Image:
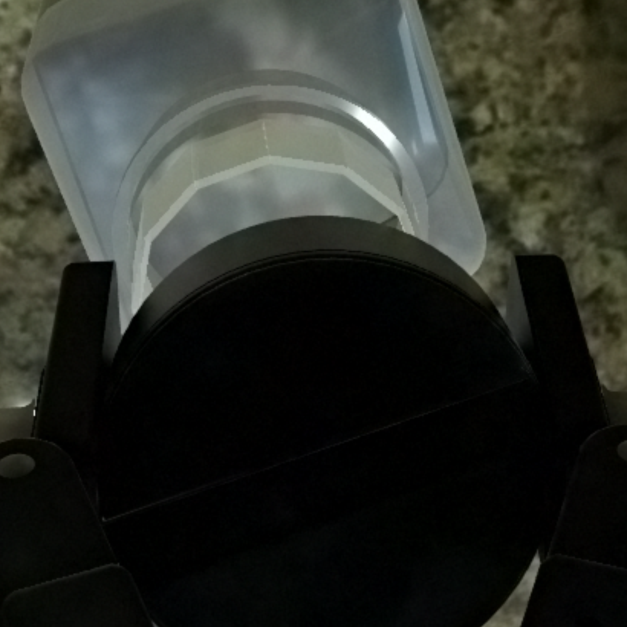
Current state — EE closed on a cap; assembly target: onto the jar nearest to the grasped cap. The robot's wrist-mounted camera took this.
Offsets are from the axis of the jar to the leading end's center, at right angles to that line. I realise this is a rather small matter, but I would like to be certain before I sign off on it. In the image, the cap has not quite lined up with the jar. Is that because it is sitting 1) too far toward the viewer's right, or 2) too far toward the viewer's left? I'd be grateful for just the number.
1

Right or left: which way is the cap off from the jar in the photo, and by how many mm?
Right, 2.2 mm

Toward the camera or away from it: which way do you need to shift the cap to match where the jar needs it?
Away

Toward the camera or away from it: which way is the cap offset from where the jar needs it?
Toward

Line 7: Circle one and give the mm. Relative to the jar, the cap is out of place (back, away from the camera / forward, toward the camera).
Forward, toward the camera, 8.5 mm

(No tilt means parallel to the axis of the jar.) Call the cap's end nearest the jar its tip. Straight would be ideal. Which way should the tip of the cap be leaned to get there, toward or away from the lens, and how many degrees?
Toward the lens, 10°
